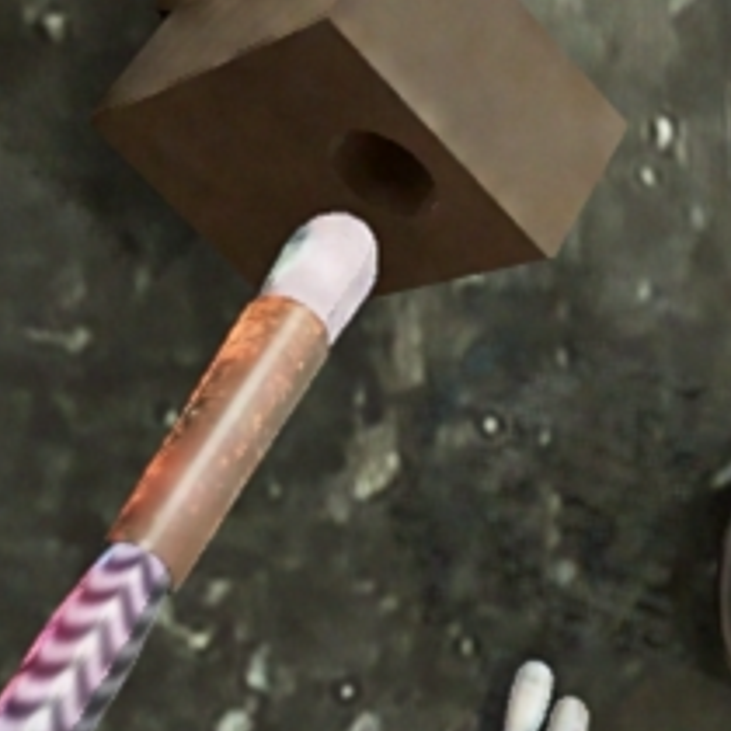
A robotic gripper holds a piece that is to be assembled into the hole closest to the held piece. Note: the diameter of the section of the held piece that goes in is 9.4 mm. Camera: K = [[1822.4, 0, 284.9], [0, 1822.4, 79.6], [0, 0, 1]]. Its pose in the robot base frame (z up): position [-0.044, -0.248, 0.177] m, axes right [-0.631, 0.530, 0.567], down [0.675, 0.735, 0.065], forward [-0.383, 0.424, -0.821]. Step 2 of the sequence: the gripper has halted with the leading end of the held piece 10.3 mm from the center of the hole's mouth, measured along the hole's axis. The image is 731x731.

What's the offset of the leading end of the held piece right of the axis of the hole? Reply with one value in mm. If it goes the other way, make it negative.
0
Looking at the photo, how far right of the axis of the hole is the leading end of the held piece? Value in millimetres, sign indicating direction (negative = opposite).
0
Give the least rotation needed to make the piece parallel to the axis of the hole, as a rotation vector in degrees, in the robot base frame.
[-1, 9, 5]
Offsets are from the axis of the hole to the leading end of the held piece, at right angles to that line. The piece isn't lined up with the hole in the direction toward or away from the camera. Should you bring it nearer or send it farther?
Farther
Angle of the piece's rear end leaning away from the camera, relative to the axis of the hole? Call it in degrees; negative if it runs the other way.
-11
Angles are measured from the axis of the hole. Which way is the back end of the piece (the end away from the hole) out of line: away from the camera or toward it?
Toward it
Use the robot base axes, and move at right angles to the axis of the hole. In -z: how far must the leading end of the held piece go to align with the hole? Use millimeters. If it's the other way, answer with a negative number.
4
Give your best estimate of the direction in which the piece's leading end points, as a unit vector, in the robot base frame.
[-0.92, 0.10, -0.37]
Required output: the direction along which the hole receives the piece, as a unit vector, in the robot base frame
[-0.98, 0.00, -0.22]
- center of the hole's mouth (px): (382, 173)
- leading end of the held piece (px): (353, 227)
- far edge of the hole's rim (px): (364, 201)
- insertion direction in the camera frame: [0.49, -0.67, 0.55]
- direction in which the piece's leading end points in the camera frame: [0.42, -0.58, 0.70]
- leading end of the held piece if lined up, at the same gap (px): (337, 241)
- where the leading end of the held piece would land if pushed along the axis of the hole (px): (398, 158)
